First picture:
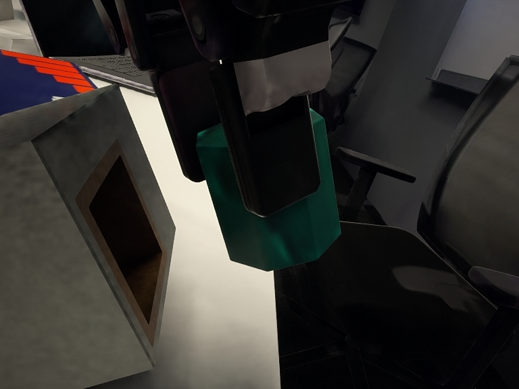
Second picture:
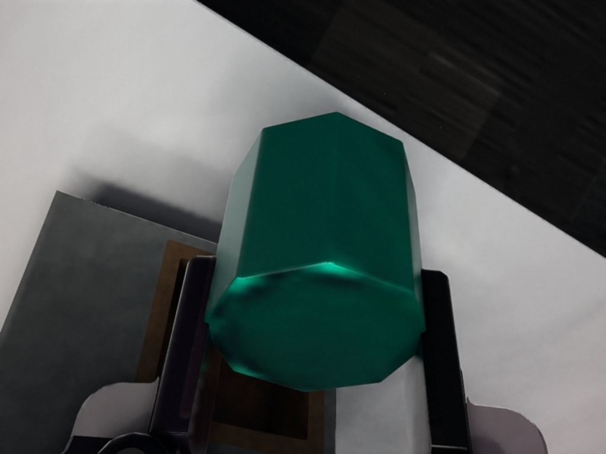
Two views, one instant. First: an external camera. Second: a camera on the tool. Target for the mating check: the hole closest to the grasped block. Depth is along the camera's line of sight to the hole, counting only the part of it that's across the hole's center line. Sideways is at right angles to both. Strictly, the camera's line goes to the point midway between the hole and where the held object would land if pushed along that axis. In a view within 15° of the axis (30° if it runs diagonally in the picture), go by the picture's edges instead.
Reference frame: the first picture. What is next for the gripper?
Turn the grasped block 3° counterclockwise, as seen from its rear end. Shift the grasped block 4.3 mm down in the image and 0.7 mm toward the camera. Then push it straight in.
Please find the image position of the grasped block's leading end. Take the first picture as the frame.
[213, 197]
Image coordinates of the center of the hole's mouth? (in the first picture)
[133, 233]
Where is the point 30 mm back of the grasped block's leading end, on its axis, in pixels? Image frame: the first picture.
[303, 174]
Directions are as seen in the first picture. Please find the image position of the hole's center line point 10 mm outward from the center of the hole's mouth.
[163, 225]
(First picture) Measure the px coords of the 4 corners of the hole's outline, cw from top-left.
[120, 154], [162, 252], [148, 325], [86, 204]
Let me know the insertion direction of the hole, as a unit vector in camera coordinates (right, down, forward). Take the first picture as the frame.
[-0.96, 0.27, -0.01]
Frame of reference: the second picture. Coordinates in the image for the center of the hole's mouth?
[240, 345]
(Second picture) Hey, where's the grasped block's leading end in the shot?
[278, 301]
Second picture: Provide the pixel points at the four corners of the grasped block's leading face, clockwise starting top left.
[250, 219], [320, 247], [310, 396], [225, 369]
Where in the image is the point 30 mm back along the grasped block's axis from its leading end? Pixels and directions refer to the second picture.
[348, 219]
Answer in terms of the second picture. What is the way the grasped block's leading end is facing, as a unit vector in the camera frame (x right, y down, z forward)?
[-0.46, 0.58, 0.67]
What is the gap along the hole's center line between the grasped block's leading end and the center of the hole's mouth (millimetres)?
27.9 mm
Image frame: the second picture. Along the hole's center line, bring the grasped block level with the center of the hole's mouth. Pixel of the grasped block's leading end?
[229, 356]
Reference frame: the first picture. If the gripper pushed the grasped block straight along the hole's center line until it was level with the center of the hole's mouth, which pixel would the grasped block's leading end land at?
[130, 220]
